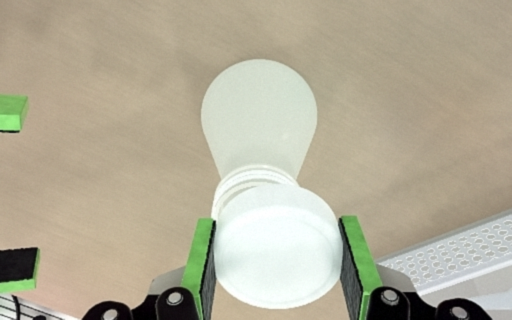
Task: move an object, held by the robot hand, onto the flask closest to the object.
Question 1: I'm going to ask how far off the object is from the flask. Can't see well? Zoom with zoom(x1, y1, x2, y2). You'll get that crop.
zoom(150, 90, 380, 320)
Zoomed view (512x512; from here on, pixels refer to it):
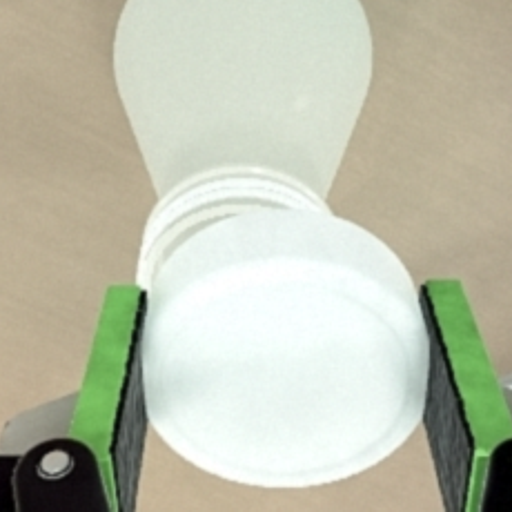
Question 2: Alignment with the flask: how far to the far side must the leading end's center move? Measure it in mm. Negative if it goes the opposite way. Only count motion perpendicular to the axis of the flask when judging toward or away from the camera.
6
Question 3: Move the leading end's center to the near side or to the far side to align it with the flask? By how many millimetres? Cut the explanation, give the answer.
far side, 6 mm
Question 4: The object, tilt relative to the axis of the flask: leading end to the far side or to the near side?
near side
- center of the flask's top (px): [242, 293]
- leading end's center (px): [281, 321]
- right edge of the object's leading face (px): [418, 319]
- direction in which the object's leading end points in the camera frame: [0.02, -0.46, 0.89]
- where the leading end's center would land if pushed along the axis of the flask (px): [278, 269]
